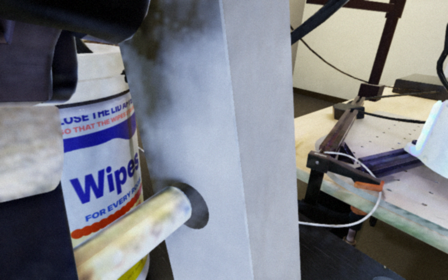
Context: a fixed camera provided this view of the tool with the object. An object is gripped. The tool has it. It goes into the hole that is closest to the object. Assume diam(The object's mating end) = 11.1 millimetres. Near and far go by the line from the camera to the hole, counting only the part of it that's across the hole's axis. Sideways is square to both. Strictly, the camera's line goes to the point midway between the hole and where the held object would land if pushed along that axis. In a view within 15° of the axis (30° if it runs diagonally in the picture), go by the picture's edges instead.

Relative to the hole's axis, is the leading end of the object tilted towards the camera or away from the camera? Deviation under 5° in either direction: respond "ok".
towards
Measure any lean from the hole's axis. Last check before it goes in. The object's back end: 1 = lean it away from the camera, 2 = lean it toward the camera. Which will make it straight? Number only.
2
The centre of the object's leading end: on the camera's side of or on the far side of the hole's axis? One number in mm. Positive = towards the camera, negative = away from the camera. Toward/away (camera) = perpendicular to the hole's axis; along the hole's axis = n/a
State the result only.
2.8
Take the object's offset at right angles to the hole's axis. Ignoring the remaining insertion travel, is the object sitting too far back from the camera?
No.
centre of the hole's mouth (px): (187, 206)
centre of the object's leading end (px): (179, 201)
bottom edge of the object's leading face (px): (191, 216)
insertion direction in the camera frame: [0.52, -0.32, 0.79]
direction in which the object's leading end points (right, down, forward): [0.60, -0.37, 0.71]
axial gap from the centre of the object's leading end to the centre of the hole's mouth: 3.2 mm
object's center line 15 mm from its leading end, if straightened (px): (138, 233)
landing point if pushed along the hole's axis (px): (186, 195)
